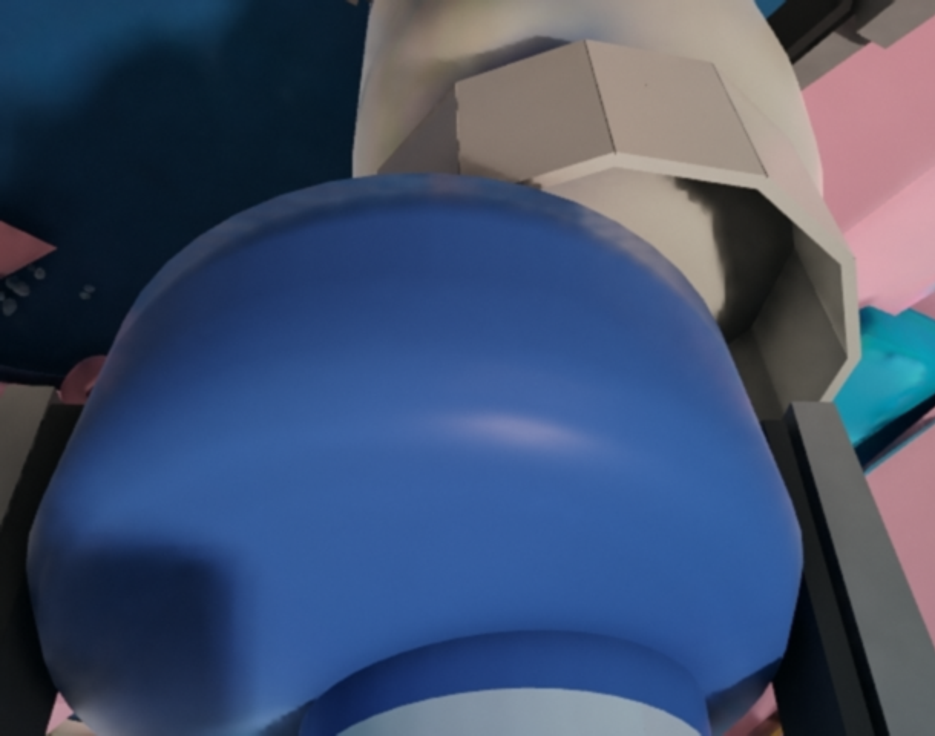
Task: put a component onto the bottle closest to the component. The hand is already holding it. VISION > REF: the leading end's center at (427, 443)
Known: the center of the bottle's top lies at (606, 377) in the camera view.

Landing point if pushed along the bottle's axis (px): (427, 379)
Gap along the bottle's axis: 9 mm

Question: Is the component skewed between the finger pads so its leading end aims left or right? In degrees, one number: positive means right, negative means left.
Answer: -1.5
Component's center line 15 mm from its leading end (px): (426, 570)
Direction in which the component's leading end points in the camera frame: [-0.05, -0.67, 0.74]
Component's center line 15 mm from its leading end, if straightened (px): (426, 575)

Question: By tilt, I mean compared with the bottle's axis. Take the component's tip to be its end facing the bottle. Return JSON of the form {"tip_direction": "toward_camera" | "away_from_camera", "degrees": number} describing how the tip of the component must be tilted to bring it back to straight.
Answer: {"tip_direction": "toward_camera", "degrees": 2.4}

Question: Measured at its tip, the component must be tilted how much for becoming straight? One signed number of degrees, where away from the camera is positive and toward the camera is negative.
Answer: -2.4°

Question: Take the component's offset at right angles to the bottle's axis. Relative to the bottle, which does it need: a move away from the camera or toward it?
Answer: away
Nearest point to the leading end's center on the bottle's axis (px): (619, 441)
